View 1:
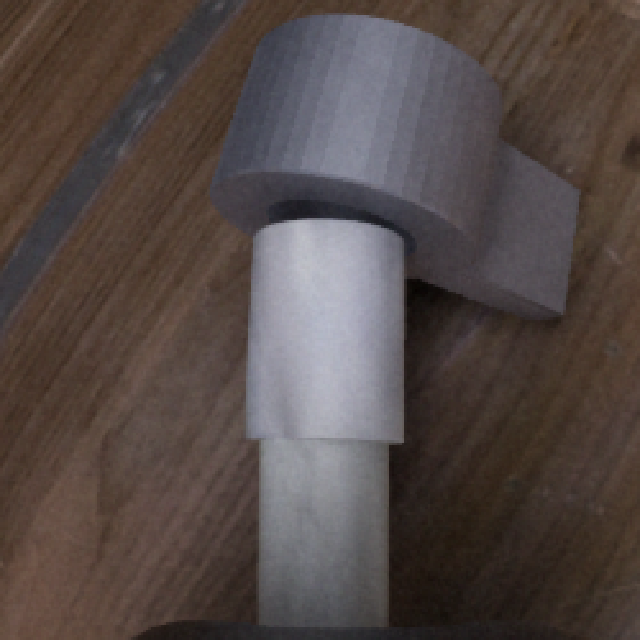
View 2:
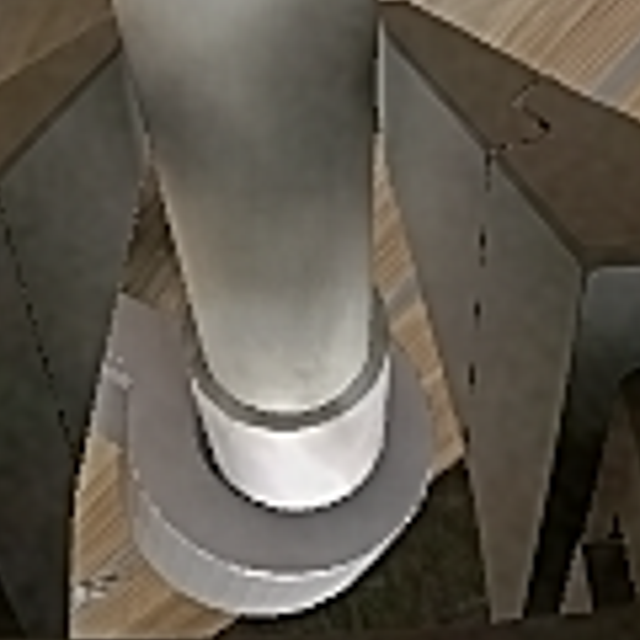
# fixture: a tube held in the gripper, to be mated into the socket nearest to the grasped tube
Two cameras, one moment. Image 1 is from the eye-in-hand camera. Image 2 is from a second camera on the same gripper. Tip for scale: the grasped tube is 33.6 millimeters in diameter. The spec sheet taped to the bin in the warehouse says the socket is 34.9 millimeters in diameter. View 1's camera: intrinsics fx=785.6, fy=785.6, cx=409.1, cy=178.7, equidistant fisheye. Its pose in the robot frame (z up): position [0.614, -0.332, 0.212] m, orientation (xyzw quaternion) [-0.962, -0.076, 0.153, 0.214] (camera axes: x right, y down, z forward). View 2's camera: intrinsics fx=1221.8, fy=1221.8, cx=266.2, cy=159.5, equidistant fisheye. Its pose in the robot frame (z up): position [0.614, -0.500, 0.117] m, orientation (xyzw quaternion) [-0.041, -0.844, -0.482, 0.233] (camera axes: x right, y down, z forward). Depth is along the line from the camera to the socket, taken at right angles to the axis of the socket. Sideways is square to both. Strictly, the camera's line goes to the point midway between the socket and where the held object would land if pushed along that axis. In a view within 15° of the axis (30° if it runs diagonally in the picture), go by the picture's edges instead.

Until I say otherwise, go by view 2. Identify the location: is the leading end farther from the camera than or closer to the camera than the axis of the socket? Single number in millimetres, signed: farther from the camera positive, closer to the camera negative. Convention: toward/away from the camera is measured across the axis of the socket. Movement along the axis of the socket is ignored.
-0.7
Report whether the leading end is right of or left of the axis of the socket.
right
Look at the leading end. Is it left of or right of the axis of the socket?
right
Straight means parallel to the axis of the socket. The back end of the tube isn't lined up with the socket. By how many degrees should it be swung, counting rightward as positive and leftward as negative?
+11°
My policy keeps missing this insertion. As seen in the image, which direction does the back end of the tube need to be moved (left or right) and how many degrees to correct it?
Right, 11 degrees
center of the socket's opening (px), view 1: (341, 232)
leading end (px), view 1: (329, 242)
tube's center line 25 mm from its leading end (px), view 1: (326, 353)
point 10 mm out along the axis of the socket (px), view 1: (331, 273)
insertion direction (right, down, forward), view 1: [0.20, -0.90, 0.39]
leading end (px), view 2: (296, 426)
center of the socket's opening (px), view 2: (283, 423)
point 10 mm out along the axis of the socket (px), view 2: (291, 406)
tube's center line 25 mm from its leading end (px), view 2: (291, 378)
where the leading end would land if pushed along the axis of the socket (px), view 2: (293, 432)
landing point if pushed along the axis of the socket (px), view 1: (332, 227)
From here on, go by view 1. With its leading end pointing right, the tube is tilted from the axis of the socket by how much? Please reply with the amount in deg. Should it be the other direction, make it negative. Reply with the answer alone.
-12
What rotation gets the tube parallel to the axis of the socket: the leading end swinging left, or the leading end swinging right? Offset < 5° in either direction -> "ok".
right
